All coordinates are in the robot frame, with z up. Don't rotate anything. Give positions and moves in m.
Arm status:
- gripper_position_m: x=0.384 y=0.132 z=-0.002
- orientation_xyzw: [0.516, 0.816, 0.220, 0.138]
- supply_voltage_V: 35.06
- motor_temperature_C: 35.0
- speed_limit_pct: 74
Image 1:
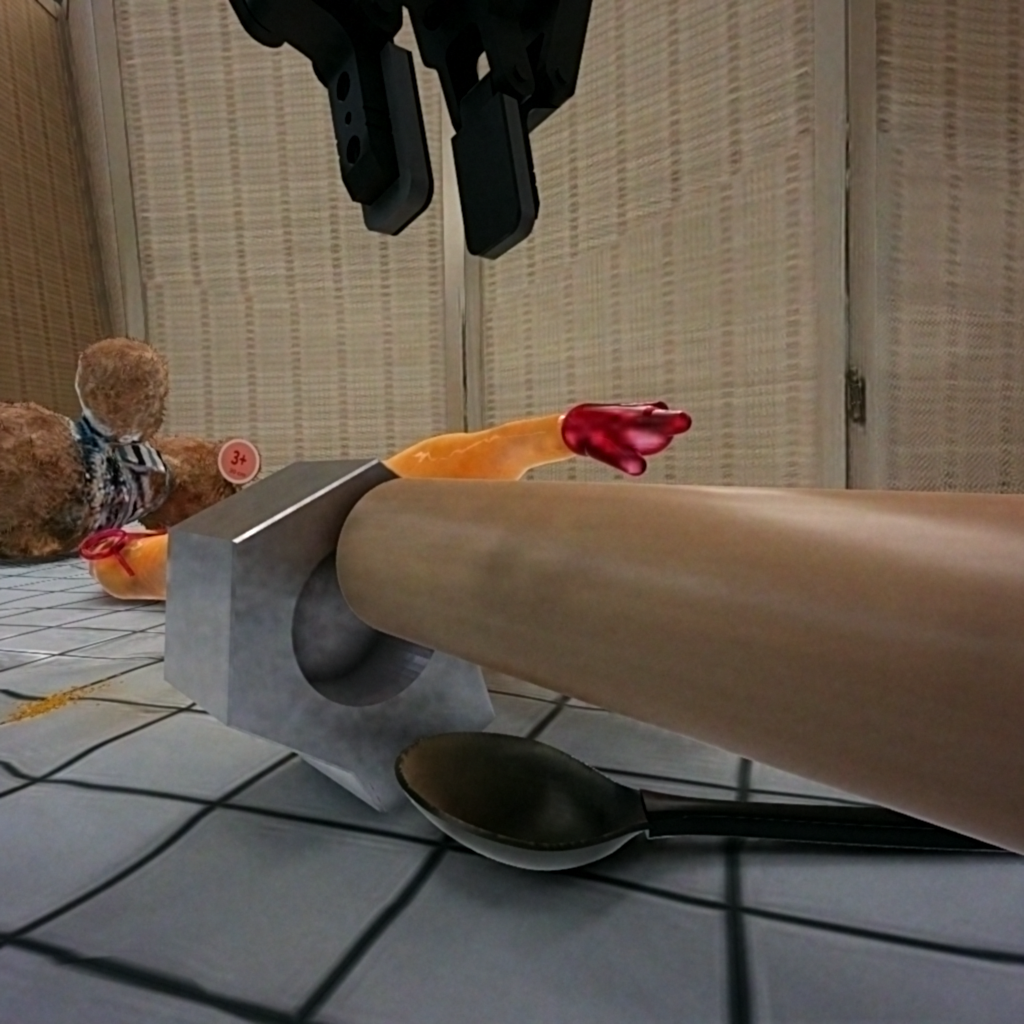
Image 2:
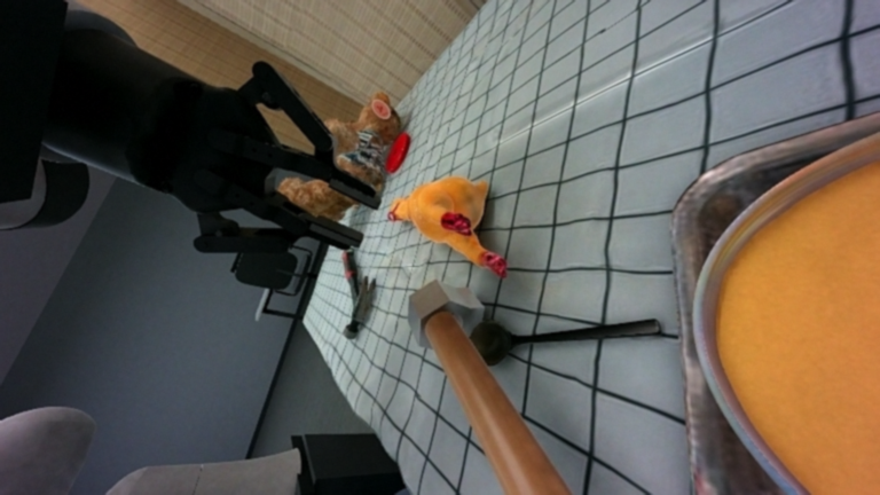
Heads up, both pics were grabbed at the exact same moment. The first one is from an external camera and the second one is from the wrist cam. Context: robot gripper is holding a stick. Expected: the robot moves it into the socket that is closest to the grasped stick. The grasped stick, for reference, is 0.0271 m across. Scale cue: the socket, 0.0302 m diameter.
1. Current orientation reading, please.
[0.516, 0.816, 0.220, 0.138]
